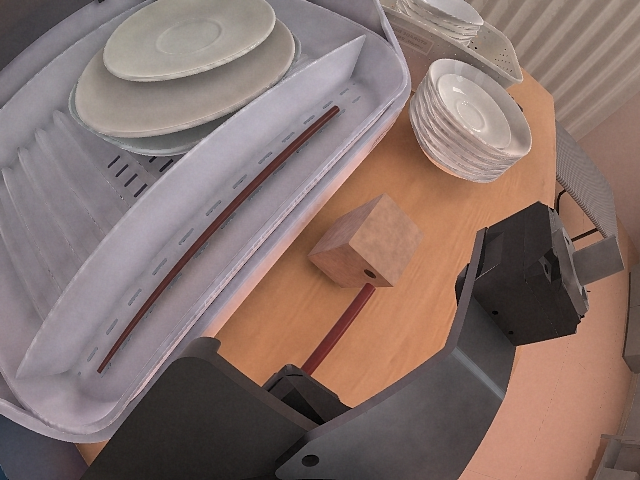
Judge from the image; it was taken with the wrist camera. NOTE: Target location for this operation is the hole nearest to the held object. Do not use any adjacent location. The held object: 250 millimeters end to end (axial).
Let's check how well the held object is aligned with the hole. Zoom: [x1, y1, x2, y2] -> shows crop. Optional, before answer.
[330, 260, 430, 360]
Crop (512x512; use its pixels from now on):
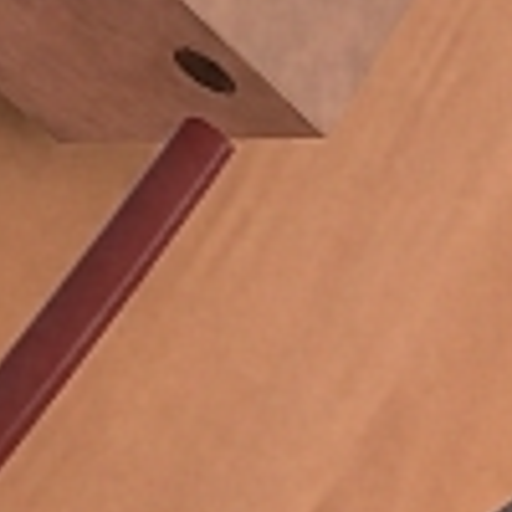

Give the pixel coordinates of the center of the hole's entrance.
(204, 71)

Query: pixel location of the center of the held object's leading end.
(209, 135)

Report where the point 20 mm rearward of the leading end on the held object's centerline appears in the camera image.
(96, 289)

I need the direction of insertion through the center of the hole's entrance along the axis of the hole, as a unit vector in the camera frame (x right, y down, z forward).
[0.58, -0.73, 0.36]

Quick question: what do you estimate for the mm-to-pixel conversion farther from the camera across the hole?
3.4

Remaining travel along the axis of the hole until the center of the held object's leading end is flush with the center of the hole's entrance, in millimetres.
6.4 mm

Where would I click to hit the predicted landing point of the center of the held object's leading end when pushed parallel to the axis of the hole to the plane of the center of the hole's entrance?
(240, 87)

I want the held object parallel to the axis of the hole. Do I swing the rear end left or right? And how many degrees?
2° right

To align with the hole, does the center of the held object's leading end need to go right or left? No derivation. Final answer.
Left

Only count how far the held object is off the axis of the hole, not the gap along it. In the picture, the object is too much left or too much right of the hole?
Too much right
